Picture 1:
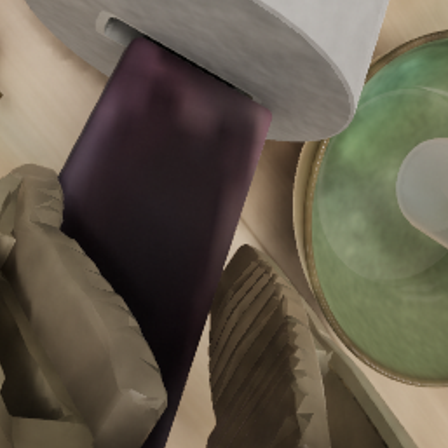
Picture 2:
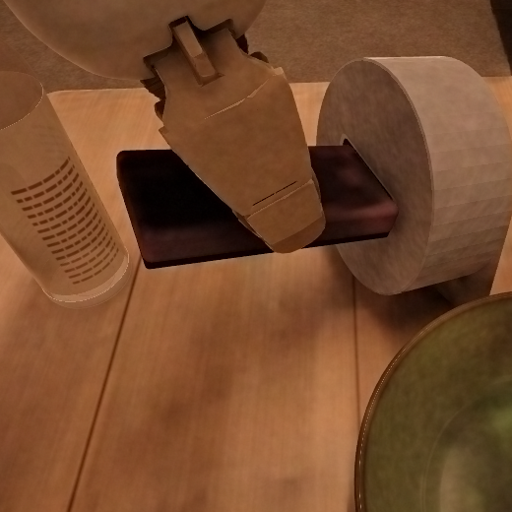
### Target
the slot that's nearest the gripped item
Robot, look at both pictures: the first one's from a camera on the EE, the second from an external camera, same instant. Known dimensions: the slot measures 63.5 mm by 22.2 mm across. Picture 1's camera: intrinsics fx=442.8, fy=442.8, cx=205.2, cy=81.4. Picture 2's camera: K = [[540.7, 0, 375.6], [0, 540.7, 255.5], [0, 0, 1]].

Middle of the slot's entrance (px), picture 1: (177, 65)
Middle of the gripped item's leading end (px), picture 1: (200, 79)
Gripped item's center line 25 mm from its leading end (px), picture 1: (176, 136)
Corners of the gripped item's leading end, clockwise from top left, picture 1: (139, 31), (275, 110), (250, 119), (125, 49)
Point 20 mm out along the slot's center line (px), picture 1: (156, 109)
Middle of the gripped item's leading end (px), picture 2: (370, 189)
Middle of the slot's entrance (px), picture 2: (364, 181)
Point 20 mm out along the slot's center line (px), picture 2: (333, 186)
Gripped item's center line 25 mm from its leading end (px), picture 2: (332, 192)
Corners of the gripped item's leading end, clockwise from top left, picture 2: (352, 144), (402, 210), (390, 237), (343, 171)
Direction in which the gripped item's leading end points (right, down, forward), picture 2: [0.84, -0.13, 0.53]
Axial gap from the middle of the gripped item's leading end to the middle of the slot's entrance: 1.7 mm
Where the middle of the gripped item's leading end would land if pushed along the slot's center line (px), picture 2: (373, 189)
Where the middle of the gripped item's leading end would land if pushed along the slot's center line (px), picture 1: (201, 76)
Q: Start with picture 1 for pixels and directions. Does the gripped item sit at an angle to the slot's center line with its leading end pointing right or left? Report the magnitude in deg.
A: Left, 1 deg
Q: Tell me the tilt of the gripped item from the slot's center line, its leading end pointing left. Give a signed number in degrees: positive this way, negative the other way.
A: 1
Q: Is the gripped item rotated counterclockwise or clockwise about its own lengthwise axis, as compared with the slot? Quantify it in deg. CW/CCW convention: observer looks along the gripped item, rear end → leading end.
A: 0 deg
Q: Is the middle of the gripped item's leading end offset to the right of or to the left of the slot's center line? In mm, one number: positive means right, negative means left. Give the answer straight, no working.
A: 10.5
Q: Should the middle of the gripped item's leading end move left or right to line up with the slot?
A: Left
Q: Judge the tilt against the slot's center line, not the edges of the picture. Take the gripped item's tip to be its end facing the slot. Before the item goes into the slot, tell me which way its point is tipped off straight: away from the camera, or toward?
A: Away
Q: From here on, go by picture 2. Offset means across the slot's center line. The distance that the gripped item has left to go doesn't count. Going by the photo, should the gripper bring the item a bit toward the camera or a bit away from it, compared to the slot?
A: A bit away from the camera, 9.3 mm.
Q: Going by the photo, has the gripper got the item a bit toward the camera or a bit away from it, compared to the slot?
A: A bit toward the camera, 9.3 mm.
